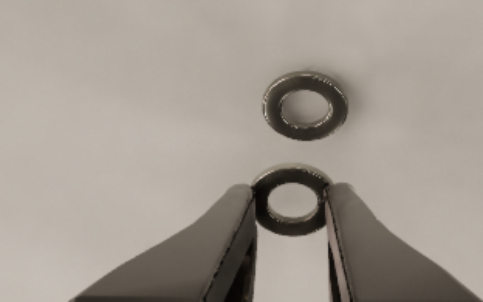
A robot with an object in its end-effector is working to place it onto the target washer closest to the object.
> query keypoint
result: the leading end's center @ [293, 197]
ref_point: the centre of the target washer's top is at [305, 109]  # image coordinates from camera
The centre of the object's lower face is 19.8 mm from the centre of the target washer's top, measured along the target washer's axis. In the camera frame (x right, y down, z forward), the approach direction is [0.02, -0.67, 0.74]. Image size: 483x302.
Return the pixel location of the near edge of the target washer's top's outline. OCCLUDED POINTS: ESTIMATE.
[306, 75]
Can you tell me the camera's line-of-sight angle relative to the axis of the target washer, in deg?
40°
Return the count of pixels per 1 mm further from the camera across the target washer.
3.4
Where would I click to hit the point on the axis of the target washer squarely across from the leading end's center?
[303, 169]
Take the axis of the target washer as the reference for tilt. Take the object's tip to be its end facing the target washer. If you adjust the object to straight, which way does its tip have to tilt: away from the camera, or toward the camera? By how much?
Toward the camera, 6 degrees
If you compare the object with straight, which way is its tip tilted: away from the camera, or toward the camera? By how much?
Away from the camera, 6 degrees
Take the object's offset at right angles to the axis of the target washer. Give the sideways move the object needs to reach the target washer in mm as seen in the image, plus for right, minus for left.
+2 mm
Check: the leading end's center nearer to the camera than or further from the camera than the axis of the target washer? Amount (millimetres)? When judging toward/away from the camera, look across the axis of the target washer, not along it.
further, 8 mm
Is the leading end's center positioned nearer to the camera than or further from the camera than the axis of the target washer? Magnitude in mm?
further, 8 mm
